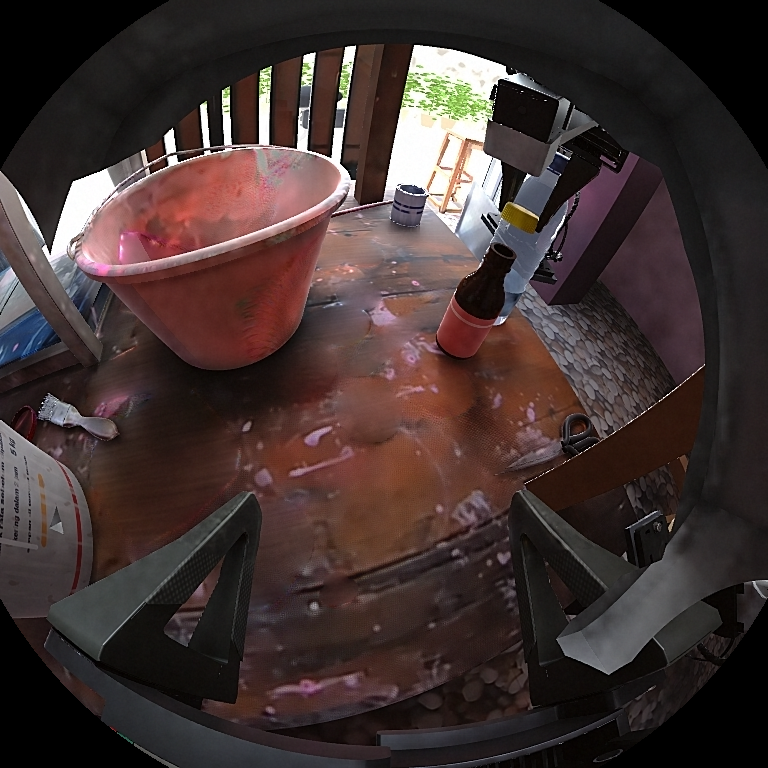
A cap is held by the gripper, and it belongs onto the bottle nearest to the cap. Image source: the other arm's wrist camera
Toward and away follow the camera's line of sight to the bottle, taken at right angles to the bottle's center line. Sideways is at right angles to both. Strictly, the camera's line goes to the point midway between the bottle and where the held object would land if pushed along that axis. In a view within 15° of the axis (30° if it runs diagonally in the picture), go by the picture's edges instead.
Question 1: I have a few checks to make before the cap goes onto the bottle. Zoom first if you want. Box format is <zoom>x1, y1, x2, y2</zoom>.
<zoom>460, 180, 560, 280</zoom>
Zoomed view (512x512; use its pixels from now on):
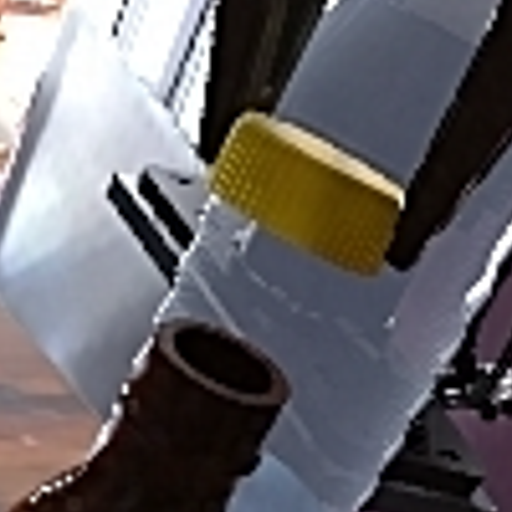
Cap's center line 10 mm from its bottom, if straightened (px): [316, 176]
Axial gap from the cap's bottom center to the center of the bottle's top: 27.5 mm
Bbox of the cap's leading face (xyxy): [206, 180, 377, 276]
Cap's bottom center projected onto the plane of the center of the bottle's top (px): [228, 358]
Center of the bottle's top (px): [223, 361]

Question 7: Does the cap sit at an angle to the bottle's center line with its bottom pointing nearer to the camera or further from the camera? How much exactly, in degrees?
Nearer, 10°

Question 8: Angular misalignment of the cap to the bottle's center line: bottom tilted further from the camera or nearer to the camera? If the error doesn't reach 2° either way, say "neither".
Nearer
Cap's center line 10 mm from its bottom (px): [318, 175]
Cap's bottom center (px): [292, 226]
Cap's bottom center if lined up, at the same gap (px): [287, 228]

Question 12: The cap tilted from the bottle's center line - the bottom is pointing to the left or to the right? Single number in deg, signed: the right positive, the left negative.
-1
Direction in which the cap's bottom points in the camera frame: [-0.26, 0.63, 0.73]
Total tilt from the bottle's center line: 10°
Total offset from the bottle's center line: 2.1 mm
